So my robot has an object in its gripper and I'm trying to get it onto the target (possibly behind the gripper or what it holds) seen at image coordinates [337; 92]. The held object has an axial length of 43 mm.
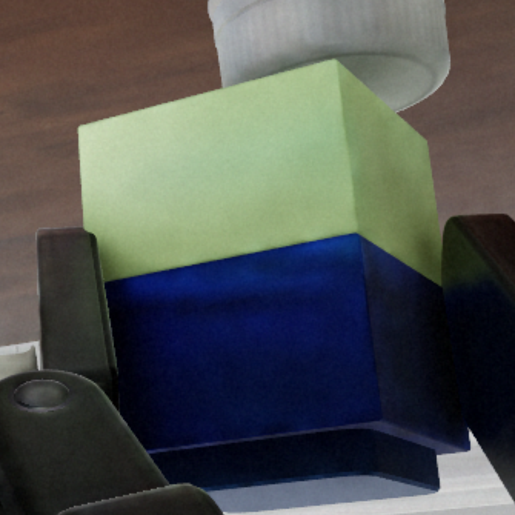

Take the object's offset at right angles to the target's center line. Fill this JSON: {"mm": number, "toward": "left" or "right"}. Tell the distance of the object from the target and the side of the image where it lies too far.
{"mm": 10.1, "toward": "left"}
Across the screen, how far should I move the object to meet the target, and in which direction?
10.1 mm to the right
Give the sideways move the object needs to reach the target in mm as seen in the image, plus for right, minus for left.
+10.1 mm
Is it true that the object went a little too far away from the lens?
No
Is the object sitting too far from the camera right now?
No
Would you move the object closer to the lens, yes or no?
No
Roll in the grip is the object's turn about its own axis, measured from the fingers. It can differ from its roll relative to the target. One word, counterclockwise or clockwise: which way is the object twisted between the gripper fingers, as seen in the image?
counterclockwise
